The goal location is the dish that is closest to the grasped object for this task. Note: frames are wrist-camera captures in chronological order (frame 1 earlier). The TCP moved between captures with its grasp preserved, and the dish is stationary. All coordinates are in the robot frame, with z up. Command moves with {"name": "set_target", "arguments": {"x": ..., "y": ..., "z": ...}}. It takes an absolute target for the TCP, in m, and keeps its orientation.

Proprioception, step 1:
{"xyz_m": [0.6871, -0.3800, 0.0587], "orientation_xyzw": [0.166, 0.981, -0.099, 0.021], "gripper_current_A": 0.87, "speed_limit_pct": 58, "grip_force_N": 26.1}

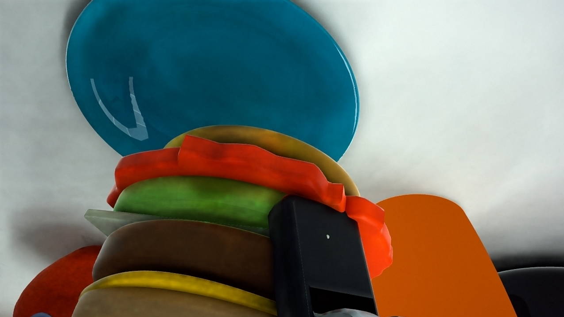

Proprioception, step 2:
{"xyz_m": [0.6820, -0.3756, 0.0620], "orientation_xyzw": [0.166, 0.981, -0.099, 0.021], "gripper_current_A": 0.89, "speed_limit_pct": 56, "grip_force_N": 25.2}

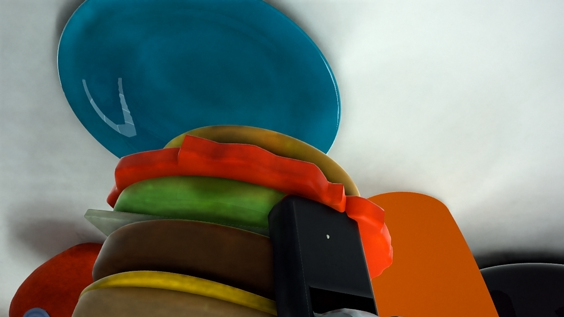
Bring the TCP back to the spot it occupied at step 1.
{"name": "set_target", "arguments": {"x": 0.6871, "y": -0.3800, "z": 0.0587}}
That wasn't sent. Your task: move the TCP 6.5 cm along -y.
{"name": "set_target", "arguments": {"x": 0.6820, "y": -0.4406, "z": 0.0620}}
